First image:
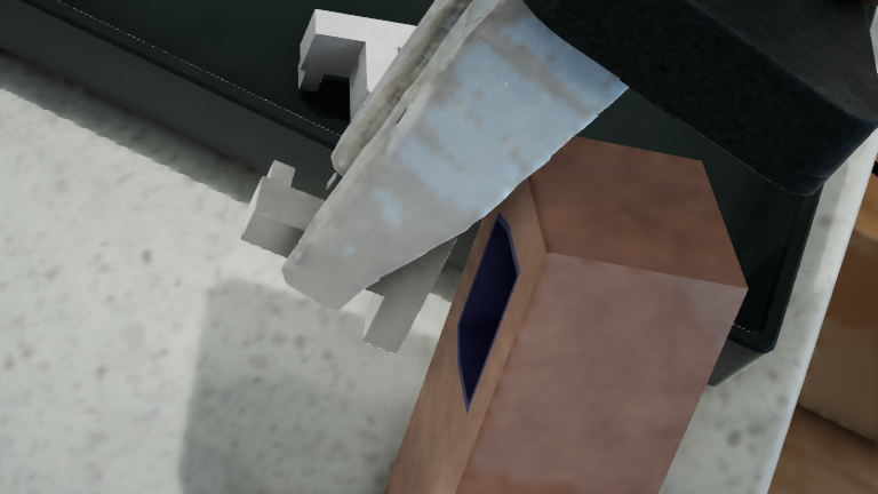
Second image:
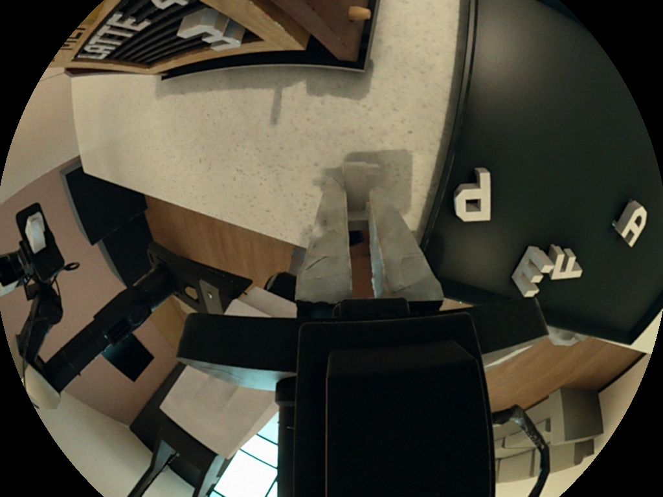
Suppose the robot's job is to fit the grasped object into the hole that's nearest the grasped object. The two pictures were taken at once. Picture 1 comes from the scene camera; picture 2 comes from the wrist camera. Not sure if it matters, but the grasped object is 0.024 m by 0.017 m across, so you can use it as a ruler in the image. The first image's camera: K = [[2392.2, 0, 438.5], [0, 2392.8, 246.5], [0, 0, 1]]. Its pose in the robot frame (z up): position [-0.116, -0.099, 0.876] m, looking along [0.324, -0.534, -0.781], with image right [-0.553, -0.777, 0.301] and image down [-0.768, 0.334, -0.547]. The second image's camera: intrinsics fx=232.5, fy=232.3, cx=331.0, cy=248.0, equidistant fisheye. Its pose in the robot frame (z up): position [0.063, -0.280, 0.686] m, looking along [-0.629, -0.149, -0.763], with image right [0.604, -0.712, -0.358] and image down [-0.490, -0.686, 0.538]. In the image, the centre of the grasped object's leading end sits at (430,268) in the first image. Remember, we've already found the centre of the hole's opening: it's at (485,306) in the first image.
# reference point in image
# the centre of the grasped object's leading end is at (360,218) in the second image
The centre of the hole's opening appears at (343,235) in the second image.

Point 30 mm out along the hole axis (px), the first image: (296,273)
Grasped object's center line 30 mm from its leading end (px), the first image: (253,197)
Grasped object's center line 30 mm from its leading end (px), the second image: (360,163)
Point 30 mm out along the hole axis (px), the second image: (331,182)
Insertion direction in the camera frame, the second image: [0.23, 0.84, 0.49]
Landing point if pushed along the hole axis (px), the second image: (362,230)
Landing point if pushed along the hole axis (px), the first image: (473,276)

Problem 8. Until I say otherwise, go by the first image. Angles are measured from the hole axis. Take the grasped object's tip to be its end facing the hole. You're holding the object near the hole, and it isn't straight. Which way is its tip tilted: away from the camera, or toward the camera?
toward

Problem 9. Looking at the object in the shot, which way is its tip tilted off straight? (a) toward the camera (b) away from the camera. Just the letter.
a

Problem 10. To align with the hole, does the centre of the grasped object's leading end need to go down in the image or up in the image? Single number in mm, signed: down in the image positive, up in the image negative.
4.2

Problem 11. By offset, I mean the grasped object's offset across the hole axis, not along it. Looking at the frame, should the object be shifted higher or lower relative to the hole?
Lower

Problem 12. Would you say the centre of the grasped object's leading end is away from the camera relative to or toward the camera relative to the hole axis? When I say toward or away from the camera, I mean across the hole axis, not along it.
Away

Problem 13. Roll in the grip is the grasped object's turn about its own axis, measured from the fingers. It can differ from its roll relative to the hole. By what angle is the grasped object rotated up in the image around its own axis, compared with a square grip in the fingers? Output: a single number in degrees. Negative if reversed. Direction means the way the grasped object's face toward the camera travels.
1.4

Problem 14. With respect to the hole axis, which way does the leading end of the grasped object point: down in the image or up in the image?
Down

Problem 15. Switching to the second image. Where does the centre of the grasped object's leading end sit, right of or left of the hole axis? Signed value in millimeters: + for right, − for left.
10.6

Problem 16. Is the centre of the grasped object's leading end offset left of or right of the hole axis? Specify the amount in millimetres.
Right, 10.6 mm
